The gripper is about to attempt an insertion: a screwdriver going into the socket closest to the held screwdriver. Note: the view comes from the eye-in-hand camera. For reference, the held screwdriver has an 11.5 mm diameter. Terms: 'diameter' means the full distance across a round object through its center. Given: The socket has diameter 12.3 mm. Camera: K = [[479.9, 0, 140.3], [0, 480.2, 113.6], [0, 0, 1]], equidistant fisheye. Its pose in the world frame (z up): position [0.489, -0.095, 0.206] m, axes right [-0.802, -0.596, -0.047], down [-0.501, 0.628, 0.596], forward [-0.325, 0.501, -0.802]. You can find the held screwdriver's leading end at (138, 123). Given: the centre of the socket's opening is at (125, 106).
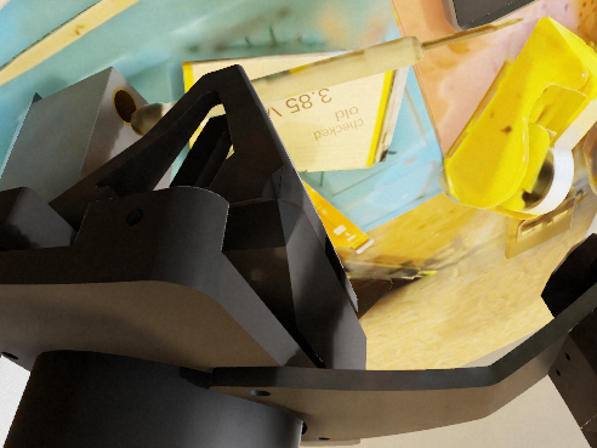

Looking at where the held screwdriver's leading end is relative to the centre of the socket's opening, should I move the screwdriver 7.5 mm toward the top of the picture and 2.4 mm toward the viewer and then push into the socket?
Not yet. Swing the screwdriver's back end 4° toward the top of the picture, pivoting on its leading end. Then make that move, and push it straight in.
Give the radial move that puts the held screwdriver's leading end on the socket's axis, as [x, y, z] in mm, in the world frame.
[7.1, -2.8, -2.1]
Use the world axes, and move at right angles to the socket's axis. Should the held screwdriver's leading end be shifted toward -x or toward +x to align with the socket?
+x
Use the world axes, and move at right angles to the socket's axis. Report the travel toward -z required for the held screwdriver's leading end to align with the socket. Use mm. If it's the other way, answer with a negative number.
2.1
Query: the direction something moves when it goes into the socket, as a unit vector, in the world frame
[0.30, 0.92, -0.23]
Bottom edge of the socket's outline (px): (131, 122)
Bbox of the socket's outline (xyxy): [114, 89, 136, 122]
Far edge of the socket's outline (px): (134, 103)
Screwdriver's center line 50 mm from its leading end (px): (266, 89)
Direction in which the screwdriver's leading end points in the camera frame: [-0.80, 0.22, 0.56]
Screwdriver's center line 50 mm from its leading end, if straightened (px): (263, 78)
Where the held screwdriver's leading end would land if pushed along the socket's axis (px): (136, 124)
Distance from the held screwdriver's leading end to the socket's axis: 7.9 mm
